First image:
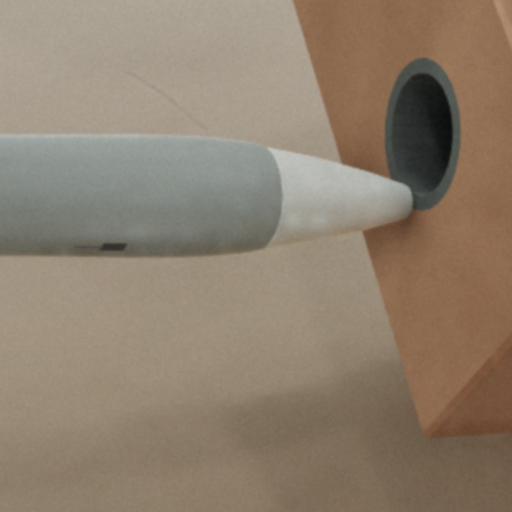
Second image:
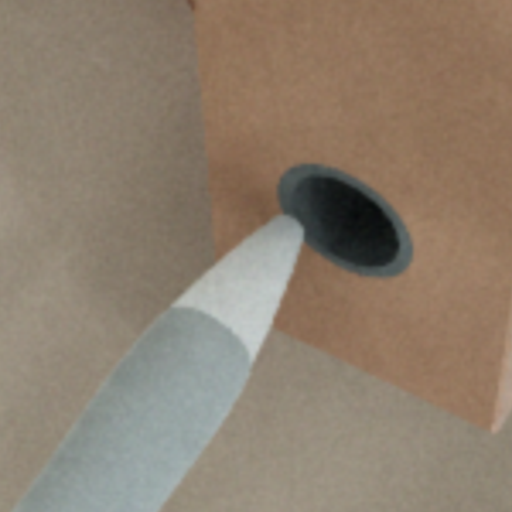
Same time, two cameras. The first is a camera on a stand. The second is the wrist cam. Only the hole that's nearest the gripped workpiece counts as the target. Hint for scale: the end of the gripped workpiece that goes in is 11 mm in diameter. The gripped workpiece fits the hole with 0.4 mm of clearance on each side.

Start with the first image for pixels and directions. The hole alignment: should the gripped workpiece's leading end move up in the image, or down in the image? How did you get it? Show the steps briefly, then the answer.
Leading end at [405, 201], hole at [421, 133]
Gap along the axis ≈ 0.3 mm
Pushed straight in, it lands at [407, 201]
Its miss has a component of 67.7 px down in the image
Scale that way ≈ 10.48 px/mm
Offset = 67.7 / 10.48 = 6.5 mm
So: up
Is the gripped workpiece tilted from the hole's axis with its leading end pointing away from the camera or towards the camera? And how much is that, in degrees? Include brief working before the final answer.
Leading end at [405, 201]
30 mm back along its center line: [111, 196]
If it were straight, that would be at [108, 202]
The difference has a component of 2.8 px towards the camera
At about 3.87 px/mm, that's 2.8 / 3.87 = 0.7 mm
Its back end leans asin(0.7 / 30) = 1° that way, so its leading end points away from the camera
So: 1 degree away
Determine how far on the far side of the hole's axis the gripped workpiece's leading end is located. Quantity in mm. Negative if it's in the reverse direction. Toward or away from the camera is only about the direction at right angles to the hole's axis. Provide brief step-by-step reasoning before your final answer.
The first image: leading end at [405, 201], hole at [421, 133]
The second image: leading end at [290, 225], hole at [344, 222]
Let g be the gap along the axis, d the offset away from the first image's camera, and s the offset downward in the first image
s ≈ 6.5 mm
In the first image it looks 1.4 mm out along the axis: 0.87 g + 0.49 d - 0.01 s = 1.4
In the second image it looks -4.0 mm across the axis (right is positive): -0.97 d - 0.22 s = -4.0
Solving: g = 0.2 mm, d = 2.6 mm
So: +2.6
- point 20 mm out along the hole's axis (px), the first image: [227, 130]
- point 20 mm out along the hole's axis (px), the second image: [229, 375]
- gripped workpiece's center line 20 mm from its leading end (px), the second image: [182, 376]
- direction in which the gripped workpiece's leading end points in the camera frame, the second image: [0.56, -0.74, 0.37]
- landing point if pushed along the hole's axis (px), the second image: [291, 223]
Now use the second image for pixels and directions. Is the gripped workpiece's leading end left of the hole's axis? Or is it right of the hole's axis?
left
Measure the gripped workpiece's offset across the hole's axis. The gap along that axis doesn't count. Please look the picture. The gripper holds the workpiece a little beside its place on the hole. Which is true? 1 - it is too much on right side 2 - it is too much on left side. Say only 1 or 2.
2
